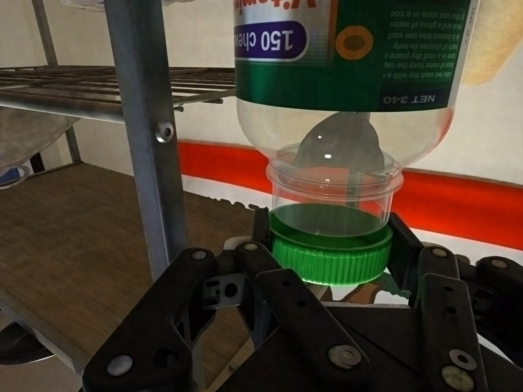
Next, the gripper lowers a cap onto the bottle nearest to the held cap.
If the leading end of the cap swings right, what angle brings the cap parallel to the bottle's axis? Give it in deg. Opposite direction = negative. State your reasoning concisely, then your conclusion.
Leading end at (326, 222)
10 mm back along its center line: (324, 241)
If it were straight, that would be at (325, 240)
The difference has a component of 0.1 px left
At about 2.12 px/mm, that's 0.1 / 2.12 = 0.0 mm
Its back end leans asin(0.0 / 10) = 0° that way
Final answer: 0

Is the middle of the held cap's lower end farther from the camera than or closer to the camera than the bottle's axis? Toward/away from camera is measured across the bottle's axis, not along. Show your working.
Leading end at (326, 222), bottle at (328, 208)
Gap along the axis ≈ 10.0 mm
Pushed straight on, it lands at (328, 202)
Its miss has a component of 5.8 px farther from the camera
Scale that way ≈ 0.94 px/mm
Offset = 5.8 / 0.94 = 6.2 mm
Final answer: Farther

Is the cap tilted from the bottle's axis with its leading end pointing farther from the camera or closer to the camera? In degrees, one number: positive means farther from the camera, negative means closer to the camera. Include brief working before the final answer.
Leading end at (326, 222)
10 mm back along its center line: (324, 241)
If it were straight, that would be at (325, 240)
The difference has a component of 1.3 px closer to the camera
At about 1.08 px/mm, that's 1.3 / 1.08 = 1.2 mm
Its back end leans asin(1.2 / 10) = 7° that way, so its leading end points farther from the camera
Final answer: 7

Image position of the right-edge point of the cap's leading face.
(393, 228)

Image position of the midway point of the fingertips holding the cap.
(320, 222)

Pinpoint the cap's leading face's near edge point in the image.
(324, 249)

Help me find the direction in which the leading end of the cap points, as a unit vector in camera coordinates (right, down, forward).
[0.03, -0.95, -0.30]

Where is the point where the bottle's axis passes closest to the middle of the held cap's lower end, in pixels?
(326, 228)
